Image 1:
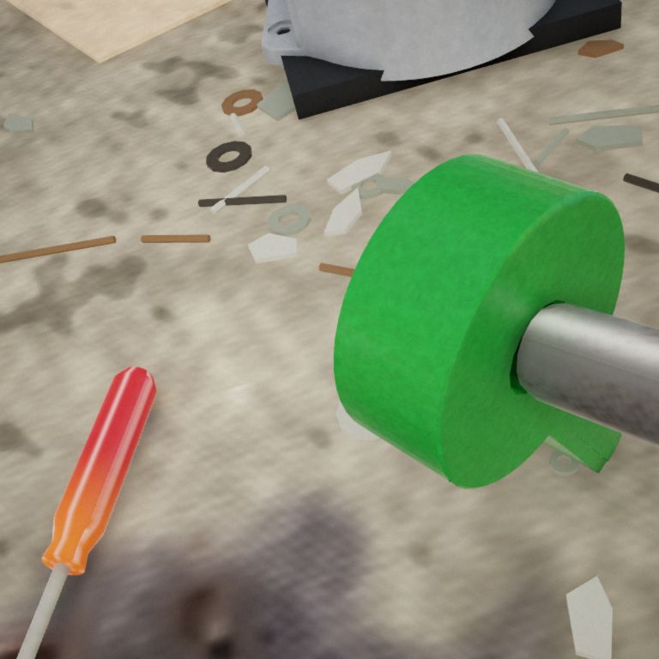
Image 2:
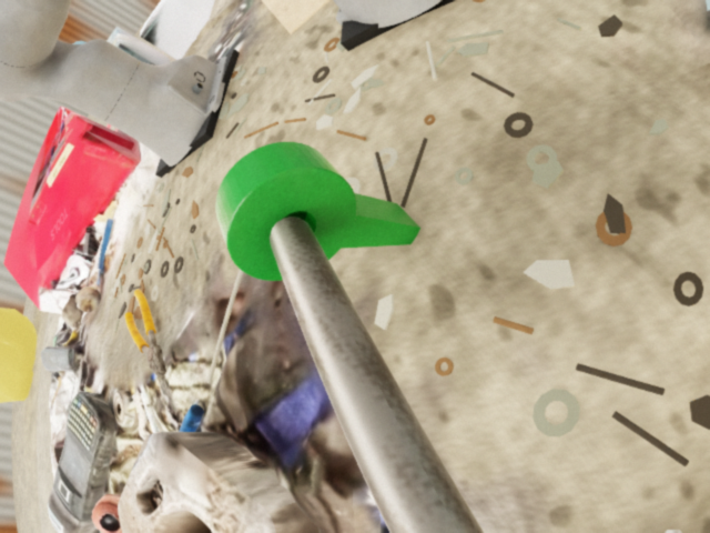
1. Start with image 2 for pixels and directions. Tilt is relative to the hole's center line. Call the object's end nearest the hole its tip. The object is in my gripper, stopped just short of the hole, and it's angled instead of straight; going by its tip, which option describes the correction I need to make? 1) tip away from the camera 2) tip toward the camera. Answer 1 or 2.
2

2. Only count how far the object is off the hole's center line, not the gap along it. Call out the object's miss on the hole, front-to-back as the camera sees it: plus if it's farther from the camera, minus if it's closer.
-2.4 mm

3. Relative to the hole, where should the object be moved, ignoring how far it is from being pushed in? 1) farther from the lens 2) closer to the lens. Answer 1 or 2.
1

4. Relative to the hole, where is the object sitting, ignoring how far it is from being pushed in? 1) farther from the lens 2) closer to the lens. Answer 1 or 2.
2

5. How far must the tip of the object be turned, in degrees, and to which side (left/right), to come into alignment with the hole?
3 degrees, left

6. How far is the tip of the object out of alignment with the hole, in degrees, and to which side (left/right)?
3 degrees, right

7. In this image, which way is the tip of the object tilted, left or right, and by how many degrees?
Right, 3 degrees

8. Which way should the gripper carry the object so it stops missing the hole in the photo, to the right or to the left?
It should carry it to the right.

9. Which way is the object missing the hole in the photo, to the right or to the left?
It's missing it to the left.
